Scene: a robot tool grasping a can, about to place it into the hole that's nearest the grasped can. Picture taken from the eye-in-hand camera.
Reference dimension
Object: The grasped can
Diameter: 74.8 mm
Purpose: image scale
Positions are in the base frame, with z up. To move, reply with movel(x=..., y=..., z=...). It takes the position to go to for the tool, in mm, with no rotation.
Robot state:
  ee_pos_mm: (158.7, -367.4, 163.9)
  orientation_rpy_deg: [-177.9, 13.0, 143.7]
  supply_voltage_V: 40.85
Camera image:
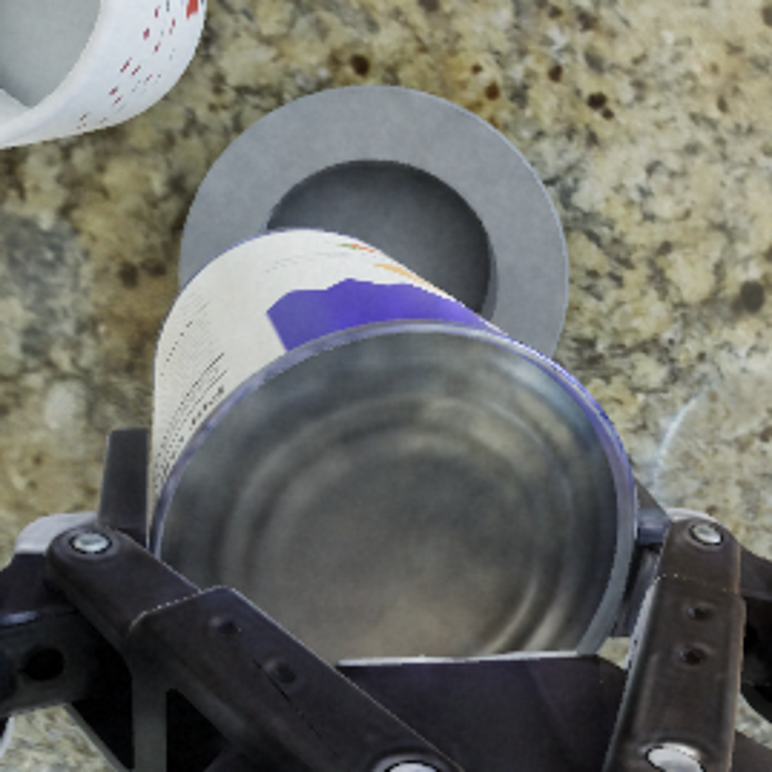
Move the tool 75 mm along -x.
movel(x=83.7, y=-367.4, z=163.9)
